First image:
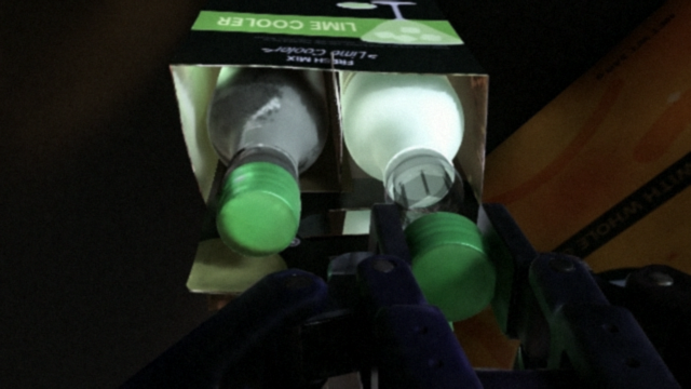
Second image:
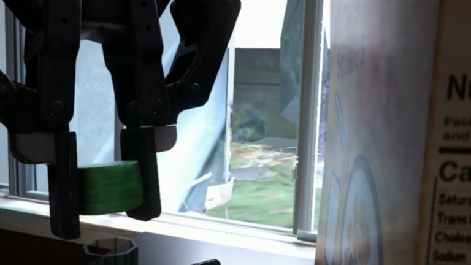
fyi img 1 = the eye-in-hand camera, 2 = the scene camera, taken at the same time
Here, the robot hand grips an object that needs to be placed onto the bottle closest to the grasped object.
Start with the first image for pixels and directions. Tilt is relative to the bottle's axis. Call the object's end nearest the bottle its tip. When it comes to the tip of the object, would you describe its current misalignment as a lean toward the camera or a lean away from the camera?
Away
